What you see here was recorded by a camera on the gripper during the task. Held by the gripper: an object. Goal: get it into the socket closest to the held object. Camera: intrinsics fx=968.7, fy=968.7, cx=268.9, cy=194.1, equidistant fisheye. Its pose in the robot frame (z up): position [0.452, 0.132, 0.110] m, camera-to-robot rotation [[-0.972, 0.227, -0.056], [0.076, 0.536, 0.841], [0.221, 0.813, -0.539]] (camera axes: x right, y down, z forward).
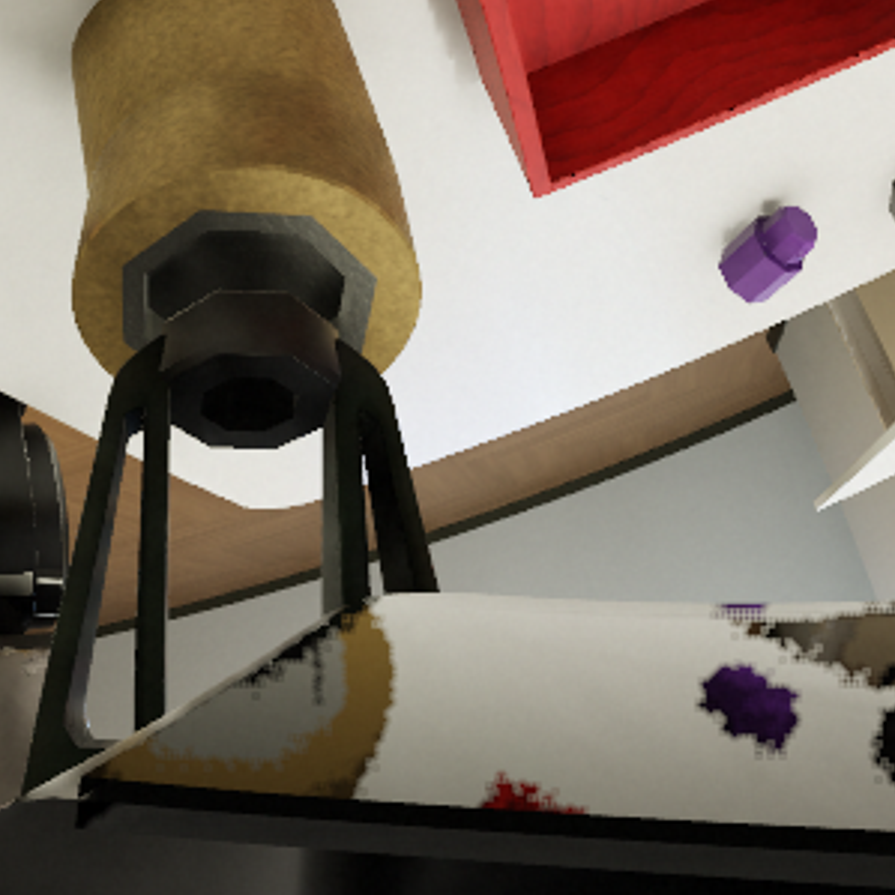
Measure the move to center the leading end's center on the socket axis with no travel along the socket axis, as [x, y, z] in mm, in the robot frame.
[-0.2, -1.9, -0.7]

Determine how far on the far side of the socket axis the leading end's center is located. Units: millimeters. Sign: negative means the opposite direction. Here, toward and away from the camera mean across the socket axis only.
+2.0

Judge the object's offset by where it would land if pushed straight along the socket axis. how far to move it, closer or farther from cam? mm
closer, 2.0 mm

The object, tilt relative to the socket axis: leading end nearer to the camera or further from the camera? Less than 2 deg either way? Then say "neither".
Nearer

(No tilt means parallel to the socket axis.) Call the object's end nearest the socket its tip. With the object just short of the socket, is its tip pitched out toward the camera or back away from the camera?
Out toward the camera

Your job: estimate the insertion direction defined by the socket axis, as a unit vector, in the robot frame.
[-0.15, 0.36, -0.92]

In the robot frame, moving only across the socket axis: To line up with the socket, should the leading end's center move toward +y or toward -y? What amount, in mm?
1.9 mm -y

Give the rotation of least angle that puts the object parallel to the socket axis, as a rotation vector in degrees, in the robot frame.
[7, 0, -1]

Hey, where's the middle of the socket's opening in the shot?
[246, 311]

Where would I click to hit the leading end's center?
[247, 342]

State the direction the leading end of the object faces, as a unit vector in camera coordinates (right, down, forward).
[-0.03, -0.68, 0.73]

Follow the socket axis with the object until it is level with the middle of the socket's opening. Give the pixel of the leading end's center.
[247, 321]
